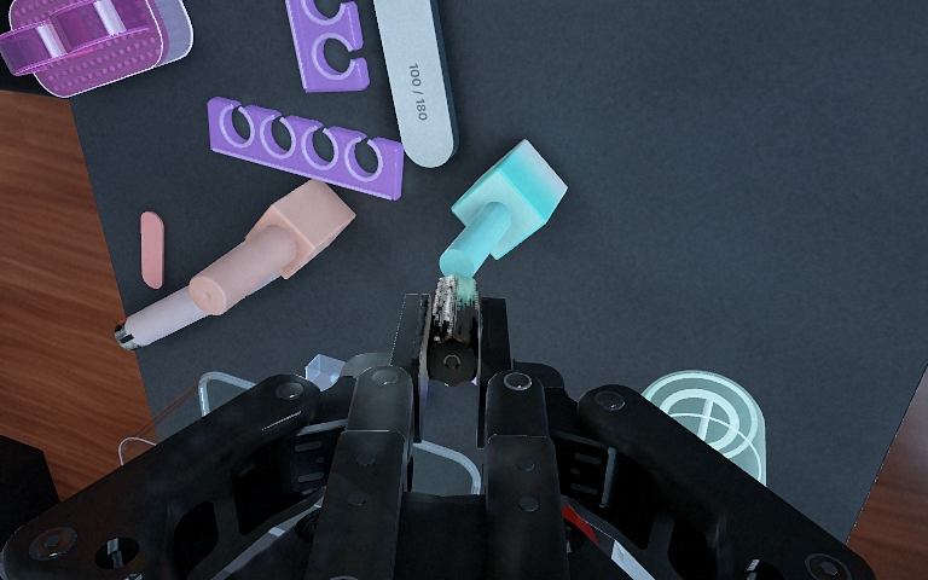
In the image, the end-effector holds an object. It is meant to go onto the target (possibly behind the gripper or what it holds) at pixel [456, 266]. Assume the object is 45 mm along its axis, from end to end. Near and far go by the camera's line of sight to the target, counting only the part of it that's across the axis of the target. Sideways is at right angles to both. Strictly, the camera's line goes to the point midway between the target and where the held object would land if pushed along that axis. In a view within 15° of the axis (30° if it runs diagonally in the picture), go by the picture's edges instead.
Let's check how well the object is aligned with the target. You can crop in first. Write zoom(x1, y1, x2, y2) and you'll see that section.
zoom(360, 190, 530, 360)
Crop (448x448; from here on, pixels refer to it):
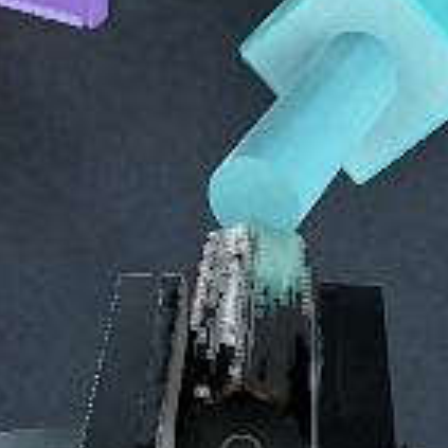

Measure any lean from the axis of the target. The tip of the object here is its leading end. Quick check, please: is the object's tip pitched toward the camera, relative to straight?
No

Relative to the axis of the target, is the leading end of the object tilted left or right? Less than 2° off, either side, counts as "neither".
left

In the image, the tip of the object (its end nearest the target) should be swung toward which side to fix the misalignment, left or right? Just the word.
right

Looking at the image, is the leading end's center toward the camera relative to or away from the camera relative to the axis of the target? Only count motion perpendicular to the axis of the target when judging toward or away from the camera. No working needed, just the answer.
away

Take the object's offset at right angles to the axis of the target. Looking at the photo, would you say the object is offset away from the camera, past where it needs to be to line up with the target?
Yes
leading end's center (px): [253, 279]
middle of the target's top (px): [254, 201]
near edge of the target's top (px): [279, 168]
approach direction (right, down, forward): [0.34, -0.47, 0.81]
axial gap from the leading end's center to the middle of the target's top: 8.2 mm
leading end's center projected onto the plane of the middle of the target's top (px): [277, 247]
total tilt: 21.0°
